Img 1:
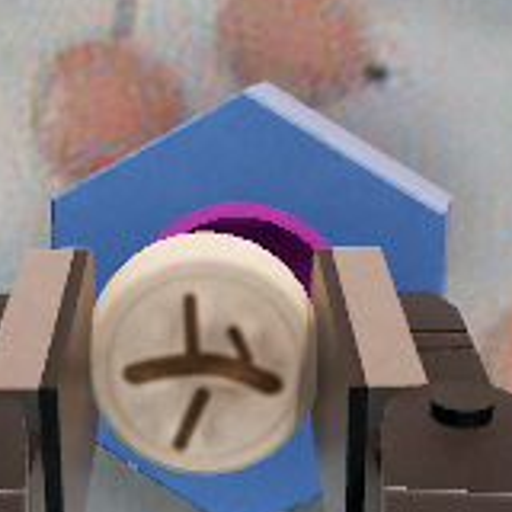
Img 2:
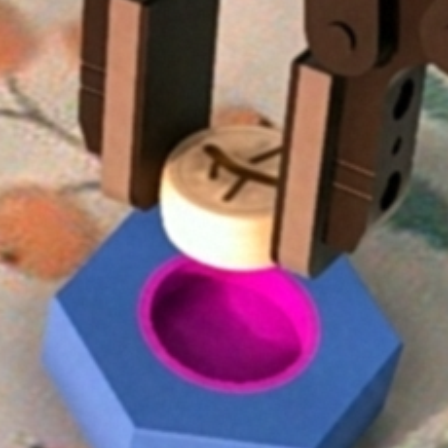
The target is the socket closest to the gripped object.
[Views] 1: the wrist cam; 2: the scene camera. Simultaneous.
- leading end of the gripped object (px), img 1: (204, 338)
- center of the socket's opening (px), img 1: (240, 318)
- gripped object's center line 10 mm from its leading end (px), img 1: (203, 367)
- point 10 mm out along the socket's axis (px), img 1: (226, 335)
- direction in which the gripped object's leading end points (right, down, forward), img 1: [0.01, -0.25, 0.97]
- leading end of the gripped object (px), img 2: (241, 222)
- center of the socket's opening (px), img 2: (229, 319)
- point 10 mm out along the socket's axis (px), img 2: (239, 280)
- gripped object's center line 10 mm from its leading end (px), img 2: (243, 171)
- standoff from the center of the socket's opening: 26.8 mm
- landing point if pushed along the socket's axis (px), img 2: (214, 330)
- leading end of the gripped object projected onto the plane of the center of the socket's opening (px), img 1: (246, 292)
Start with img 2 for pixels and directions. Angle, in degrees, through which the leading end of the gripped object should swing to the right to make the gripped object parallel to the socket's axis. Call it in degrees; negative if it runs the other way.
-9
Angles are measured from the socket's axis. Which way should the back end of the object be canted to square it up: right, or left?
It should be canted right.
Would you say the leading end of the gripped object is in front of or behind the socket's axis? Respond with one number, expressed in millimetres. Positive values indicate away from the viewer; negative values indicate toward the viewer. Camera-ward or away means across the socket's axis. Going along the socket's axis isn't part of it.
-3.0
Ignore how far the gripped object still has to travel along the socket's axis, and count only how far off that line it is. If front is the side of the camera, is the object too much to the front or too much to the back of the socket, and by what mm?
Too much to the front, 3.0 mm.
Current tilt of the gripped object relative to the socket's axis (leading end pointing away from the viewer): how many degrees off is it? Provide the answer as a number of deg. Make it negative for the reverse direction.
-9
